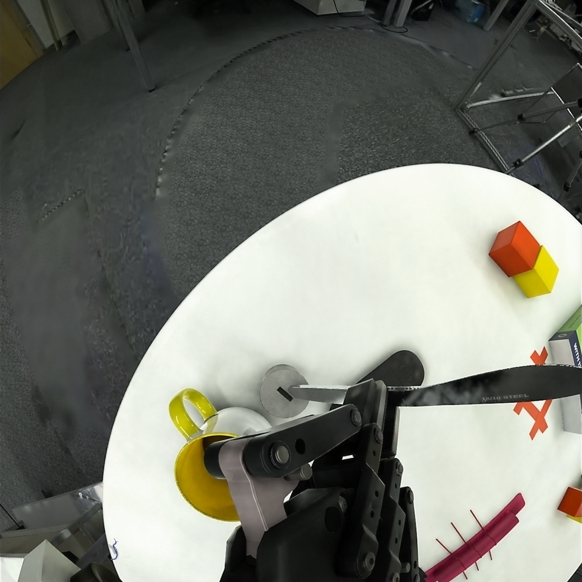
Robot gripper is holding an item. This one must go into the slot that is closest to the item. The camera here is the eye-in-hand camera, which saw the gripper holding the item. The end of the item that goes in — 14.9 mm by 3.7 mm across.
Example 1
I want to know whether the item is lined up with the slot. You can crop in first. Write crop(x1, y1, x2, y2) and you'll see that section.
crop(240, 350, 340, 450)
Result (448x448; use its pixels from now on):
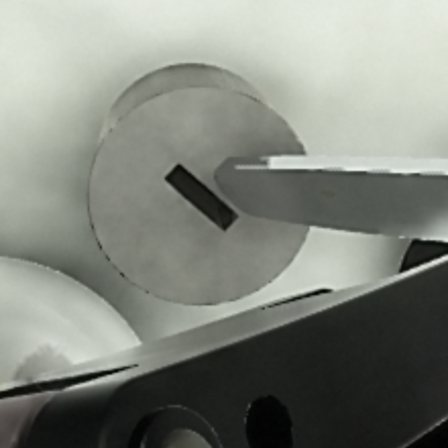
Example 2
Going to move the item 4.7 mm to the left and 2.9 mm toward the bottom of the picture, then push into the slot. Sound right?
Not yet. Tilt the item's tail end 29° to the left and 6° toward the bottom of the picture, pivoting on its leading end. Turn it 9° anticlockwise, as seen from its tail end. Then make that move, and slide it straight in.
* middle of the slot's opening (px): [201, 197]
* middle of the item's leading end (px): [227, 185]
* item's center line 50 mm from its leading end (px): [401, 197]
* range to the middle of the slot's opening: 25.1 cm
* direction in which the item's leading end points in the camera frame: [-0.54, 0.24, 0.81]
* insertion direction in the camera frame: [-0.06, 0.18, 0.98]
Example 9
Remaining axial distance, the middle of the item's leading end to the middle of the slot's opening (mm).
Unclear from nearly end-on: about 0 to 13 mm. A look from the side would help.
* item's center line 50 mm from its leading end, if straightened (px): [248, 240]
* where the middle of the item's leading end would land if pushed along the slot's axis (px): [226, 182]
